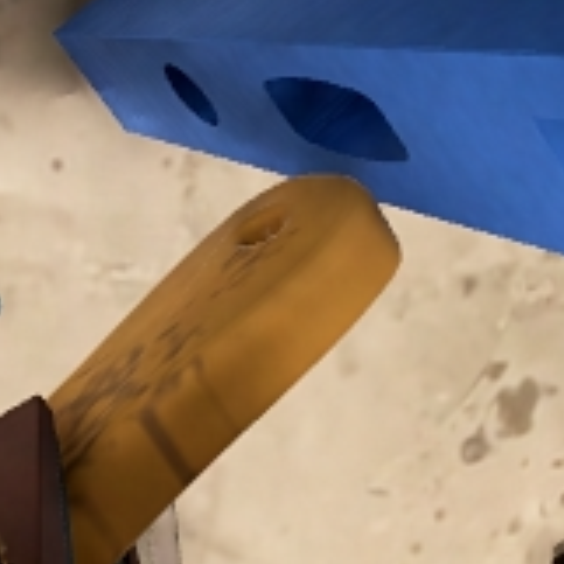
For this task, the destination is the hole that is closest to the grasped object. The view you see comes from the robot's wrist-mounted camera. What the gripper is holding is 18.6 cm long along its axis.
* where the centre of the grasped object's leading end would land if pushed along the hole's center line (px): [375, 178]
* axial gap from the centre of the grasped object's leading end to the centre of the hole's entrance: 7.6 mm
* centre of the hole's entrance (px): [330, 118]

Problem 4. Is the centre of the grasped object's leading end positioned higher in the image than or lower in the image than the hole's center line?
lower

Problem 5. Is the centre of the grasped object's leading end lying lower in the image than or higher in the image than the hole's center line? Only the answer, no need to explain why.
lower
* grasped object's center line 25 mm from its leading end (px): [254, 296]

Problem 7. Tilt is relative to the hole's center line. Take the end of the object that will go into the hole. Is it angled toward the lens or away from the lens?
Away from the lens

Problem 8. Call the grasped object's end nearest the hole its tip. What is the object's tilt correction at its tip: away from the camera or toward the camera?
The tip needs 16° toward the camera.

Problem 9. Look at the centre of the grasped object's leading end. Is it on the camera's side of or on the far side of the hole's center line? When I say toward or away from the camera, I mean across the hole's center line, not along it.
far side

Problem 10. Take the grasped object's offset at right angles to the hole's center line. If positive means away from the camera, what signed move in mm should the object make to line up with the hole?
-4.5 mm
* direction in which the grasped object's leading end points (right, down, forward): [0.70, -0.58, 0.42]
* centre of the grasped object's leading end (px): [344, 205]
